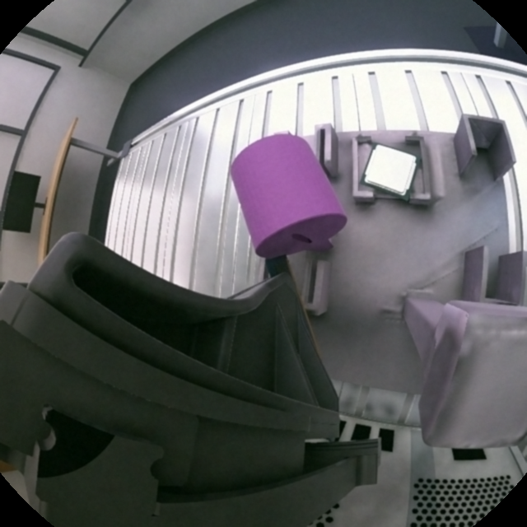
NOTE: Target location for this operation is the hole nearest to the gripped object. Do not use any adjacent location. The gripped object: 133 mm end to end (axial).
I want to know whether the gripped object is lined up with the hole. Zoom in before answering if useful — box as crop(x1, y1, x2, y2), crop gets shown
crop(210, 190, 340, 320)
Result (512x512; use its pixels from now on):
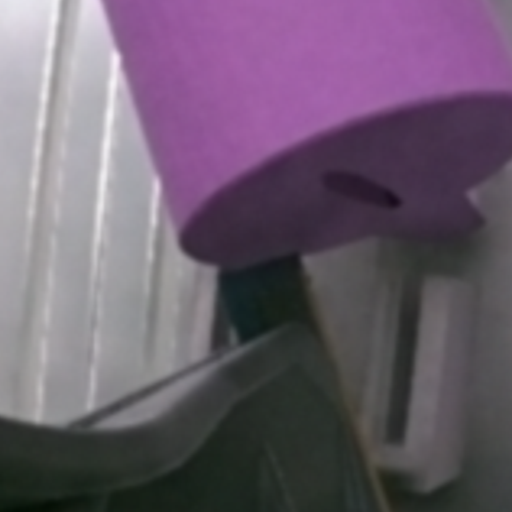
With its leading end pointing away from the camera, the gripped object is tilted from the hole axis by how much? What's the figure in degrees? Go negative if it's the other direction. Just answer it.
-13
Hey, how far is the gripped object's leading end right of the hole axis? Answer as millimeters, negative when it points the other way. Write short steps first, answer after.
Leading end at (260, 262), hole at (364, 191)
Gap along the axis ≈ 3.9 mm
Pushed straight in, it lands at (252, 238)
Its miss has a component of 121.7 px left
Scale that way ≈ 6.91 px/mm
Offset = 121.7 / 6.91 = 17.6 mm
Answer: -17.6
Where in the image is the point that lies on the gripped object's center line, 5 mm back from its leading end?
(272, 294)
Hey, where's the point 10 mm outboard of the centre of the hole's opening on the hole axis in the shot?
(389, 255)
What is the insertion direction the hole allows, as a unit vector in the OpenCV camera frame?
[-0.30, -0.92, 0.24]
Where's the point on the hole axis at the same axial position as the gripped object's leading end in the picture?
(374, 216)
